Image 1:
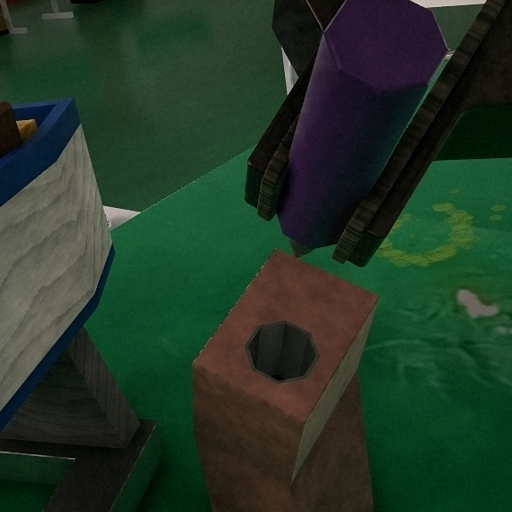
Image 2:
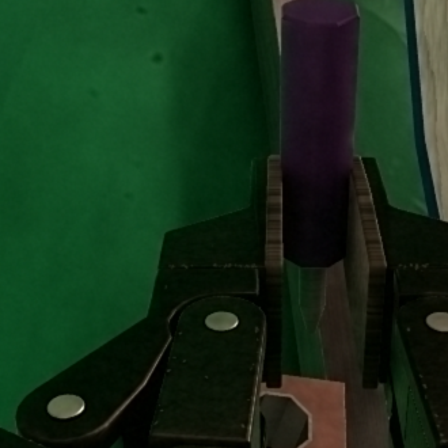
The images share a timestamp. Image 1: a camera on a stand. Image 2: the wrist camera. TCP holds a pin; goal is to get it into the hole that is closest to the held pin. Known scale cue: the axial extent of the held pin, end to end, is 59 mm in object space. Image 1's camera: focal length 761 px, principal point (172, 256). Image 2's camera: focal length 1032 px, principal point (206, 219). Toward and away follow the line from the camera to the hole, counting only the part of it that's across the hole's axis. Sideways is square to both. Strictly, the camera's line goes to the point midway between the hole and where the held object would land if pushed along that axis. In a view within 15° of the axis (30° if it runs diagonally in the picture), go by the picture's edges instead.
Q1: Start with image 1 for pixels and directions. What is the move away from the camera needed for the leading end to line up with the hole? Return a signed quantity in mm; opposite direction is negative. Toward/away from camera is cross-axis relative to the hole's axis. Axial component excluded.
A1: 0.4

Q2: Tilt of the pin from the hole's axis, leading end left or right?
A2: left

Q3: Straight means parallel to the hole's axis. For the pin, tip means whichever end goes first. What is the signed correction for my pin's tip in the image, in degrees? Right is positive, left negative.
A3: 4.9°

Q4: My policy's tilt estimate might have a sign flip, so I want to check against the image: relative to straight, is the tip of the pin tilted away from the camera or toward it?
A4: The tip is tilted away from the camera.
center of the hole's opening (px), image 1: (281, 351)
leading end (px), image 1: (297, 253)
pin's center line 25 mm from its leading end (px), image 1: (324, 190)
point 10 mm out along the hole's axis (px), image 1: (286, 323)
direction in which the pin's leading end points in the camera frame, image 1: [0.01, 0.34, 0.94]
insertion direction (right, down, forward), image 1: [0.03, 0.63, 0.78]
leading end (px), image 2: (311, 330)
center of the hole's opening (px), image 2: (277, 423)
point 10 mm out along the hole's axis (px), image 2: (287, 396)
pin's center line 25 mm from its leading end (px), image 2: (314, 209)
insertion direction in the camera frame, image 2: [-0.14, 0.64, 0.75]
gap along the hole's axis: 31.5 mm
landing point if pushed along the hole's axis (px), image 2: (276, 421)
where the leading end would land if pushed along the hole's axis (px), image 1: (281, 353)
